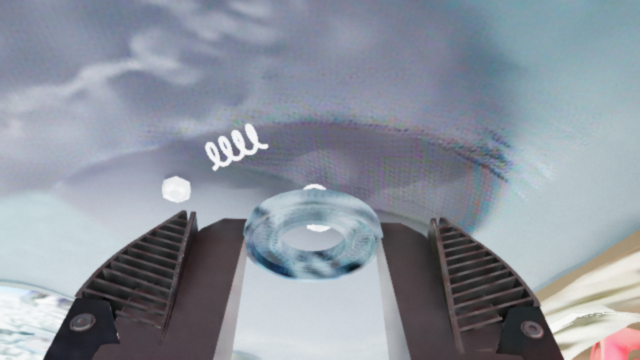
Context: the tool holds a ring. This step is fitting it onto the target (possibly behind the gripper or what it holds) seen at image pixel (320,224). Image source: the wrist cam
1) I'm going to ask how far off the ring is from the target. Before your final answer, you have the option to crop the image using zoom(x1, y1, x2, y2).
zoom(230, 130, 430, 330)
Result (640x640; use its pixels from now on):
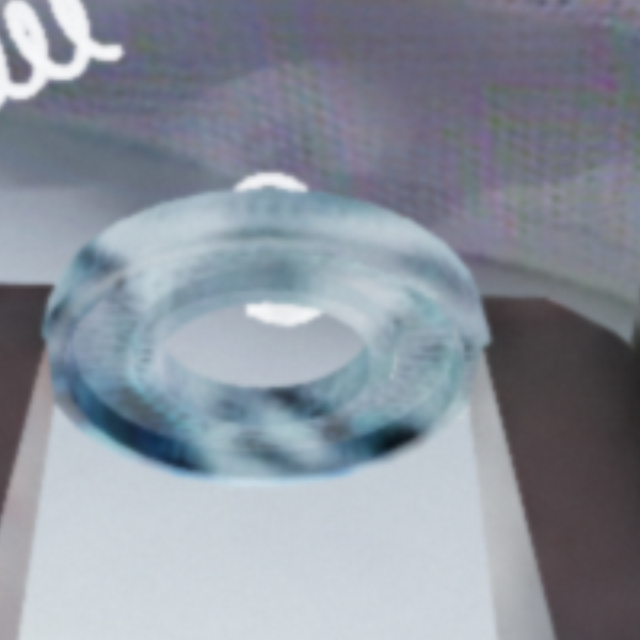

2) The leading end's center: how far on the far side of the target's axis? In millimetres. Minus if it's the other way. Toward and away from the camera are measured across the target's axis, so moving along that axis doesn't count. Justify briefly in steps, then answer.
Leading end at x=264, y=329, target at x=288, y=302
Gap along the axis ≈ 4.8 mm
Pushed straight on, it lands at x=264, y=293
Its miss has a component of 9.5 px to the near side
Scale that way ≈ 5.43 px/mm
Offset = 9.5 / 5.43 = 1.7 mm
=> -1.7

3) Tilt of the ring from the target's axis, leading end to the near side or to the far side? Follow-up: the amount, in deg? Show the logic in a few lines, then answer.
Leading end at x=264, y=329
10 mm back along its center line: x=265, y=407
If it were straight, that would be at x=266, y=407
The difference has a component of 0.3 px to the far side
At about 5.27 px/mm, that's 0.3 / 5.27 = 0.1 mm
Its tail end leans asin(0.1 / 10) = 1° that way, so its leading end points to the near side
=> 1° to the near side
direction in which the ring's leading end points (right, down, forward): [-0.02, -0.74, 0.67]
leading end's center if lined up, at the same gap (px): x=290, y=337
